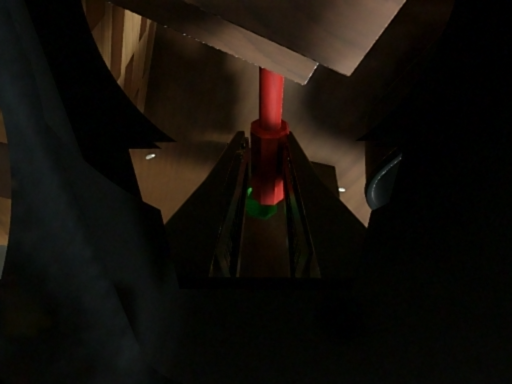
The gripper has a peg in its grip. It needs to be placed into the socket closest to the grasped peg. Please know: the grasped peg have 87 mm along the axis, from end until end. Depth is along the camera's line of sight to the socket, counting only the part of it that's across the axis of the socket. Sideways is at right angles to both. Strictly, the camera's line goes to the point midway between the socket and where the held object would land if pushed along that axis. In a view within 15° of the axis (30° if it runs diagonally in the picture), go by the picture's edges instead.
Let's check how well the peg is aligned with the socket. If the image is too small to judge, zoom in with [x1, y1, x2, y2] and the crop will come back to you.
[180, 100, 370, 290]
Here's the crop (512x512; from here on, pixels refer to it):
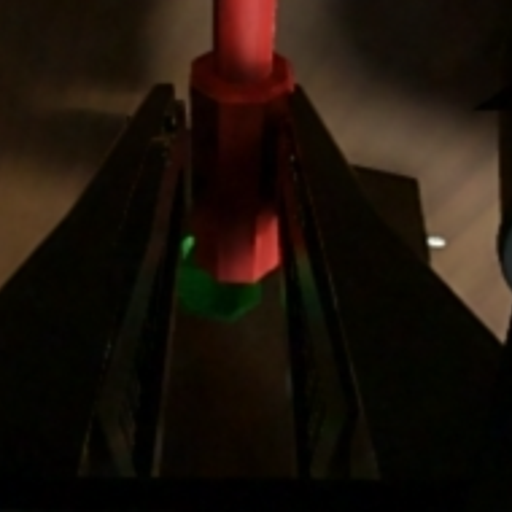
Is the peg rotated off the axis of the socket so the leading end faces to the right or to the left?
Right
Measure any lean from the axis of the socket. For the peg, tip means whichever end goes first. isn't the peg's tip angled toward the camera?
yes
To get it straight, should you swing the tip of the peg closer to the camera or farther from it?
farther
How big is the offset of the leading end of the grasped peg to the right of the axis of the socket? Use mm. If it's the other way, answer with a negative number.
+2
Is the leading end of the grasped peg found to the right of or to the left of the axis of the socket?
Right
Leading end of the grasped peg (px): [235, 254]
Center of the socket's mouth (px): [211, 274]
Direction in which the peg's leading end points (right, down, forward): [0.00, 0.71, 0.71]
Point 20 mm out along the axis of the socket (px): [244, 202]
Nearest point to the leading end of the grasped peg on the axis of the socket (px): [222, 250]
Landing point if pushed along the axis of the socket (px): [223, 277]
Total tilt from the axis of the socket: 16.9°
